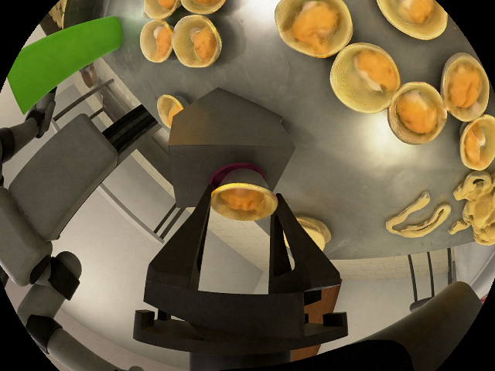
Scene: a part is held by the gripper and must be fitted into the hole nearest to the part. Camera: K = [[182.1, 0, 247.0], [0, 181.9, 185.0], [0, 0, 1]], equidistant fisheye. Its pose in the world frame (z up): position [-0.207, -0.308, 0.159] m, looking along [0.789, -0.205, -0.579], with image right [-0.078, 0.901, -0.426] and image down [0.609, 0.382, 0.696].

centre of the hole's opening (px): (236, 183)
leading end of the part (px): (243, 180)
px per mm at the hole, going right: 1.2
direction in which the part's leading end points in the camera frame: [0.01, -0.81, 0.59]
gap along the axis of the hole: 5.7 mm
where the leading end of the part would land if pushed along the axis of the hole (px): (242, 175)
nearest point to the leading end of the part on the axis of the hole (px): (237, 188)
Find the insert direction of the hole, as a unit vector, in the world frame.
[0.00, -0.61, -0.79]
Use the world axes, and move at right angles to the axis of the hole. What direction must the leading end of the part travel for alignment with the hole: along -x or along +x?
+x
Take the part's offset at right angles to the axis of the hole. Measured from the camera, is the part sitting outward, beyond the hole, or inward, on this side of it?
Inward
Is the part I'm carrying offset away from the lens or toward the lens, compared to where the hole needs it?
It's offset toward the lens.
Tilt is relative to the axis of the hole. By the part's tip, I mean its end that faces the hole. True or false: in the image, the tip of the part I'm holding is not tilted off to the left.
True
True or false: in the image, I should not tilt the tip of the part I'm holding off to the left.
False
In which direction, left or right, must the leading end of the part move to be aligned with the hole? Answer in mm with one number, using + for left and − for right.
6.7
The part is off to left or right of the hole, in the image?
Right
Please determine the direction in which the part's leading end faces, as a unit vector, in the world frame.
[-0.02, -0.42, -0.91]
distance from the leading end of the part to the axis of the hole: 11.2 mm
